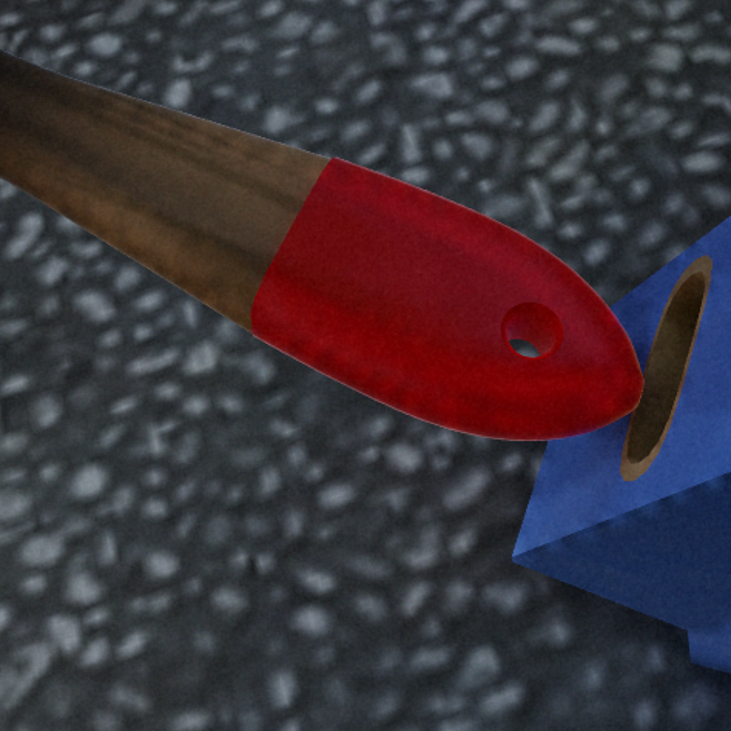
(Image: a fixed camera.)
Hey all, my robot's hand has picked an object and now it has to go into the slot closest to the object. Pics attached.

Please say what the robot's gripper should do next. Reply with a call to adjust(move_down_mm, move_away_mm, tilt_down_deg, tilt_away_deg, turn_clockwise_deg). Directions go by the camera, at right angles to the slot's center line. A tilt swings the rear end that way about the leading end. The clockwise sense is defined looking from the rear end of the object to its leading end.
adjust(-5.3, -1.5, 0, -12, 0)
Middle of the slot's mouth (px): (666, 365)
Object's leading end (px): (640, 399)
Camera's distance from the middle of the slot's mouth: 15.7 cm
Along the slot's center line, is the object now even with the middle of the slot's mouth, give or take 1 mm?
Yes
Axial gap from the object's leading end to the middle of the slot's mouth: 0.8 mm
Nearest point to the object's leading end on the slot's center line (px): (660, 363)
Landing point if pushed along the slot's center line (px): (645, 402)
